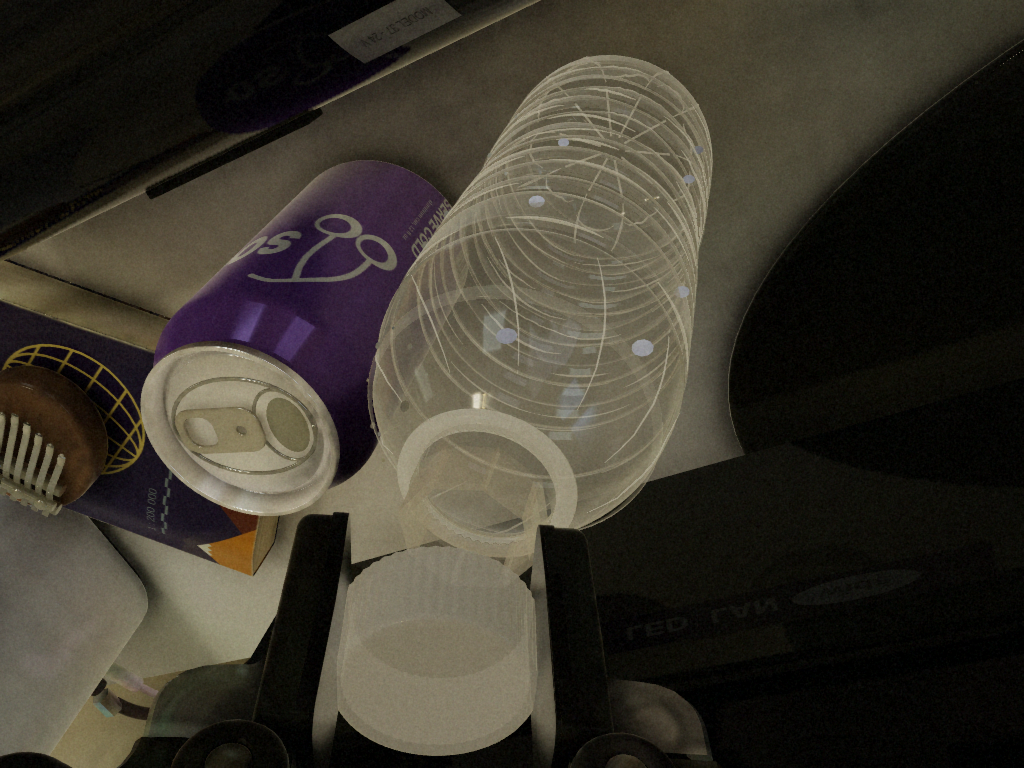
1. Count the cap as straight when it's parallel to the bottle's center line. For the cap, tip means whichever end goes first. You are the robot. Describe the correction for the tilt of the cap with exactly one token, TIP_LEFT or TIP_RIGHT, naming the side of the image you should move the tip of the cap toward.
TIP_RIGHT
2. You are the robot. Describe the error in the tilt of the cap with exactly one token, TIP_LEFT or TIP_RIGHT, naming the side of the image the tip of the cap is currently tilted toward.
TIP_LEFT
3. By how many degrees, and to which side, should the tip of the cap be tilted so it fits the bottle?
12° to the right
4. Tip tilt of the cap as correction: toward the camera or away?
As correction, the tip should be tilted 4° toward the camera.
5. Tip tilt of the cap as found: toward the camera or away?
As found, the tip is tilted 4° away from the camera.
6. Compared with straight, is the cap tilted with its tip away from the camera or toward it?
It's tilted with its tip away from the camera.
